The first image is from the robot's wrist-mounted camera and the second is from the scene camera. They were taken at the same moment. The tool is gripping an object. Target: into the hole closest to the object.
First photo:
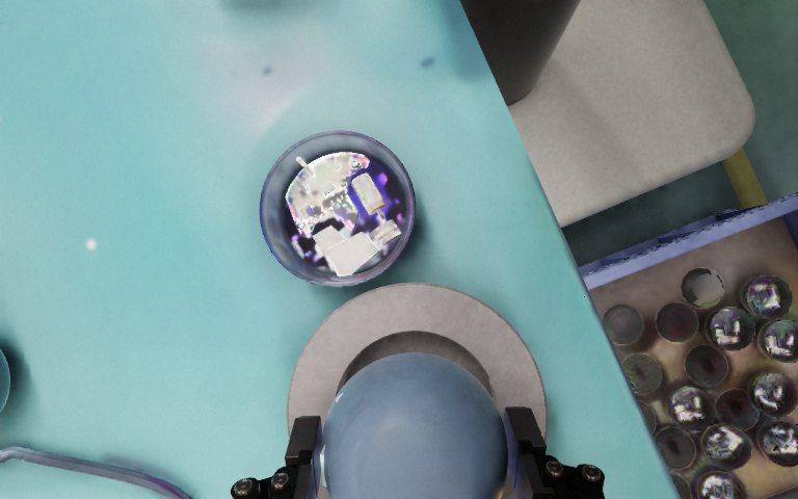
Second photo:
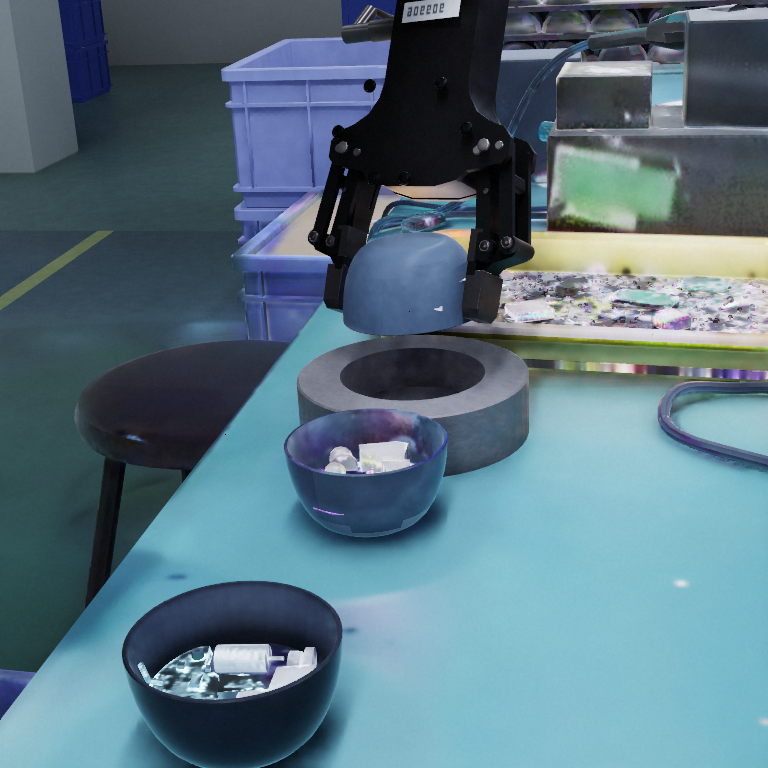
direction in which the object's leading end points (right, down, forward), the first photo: [-0.01, 0.07, 1.00]
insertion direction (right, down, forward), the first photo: [0.07, 0.06, 1.00]
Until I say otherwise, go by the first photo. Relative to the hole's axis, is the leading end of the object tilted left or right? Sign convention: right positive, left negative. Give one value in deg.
-4
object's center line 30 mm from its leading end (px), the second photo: (407, 246)
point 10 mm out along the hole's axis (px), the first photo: (414, 420)
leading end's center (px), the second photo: (414, 313)
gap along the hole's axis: 26 mm
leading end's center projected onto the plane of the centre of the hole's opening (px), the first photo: (416, 424)
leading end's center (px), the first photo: (413, 444)
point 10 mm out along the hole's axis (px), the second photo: (411, 351)
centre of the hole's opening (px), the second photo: (412, 372)
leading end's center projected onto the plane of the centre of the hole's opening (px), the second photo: (416, 369)
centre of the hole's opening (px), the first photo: (415, 413)
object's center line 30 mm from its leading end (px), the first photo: (417, 476)
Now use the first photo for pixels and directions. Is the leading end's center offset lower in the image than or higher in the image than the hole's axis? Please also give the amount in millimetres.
lower, 4 mm
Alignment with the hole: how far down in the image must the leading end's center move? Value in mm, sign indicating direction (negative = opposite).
-4
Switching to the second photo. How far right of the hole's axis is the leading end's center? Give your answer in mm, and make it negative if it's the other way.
2
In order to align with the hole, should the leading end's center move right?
no
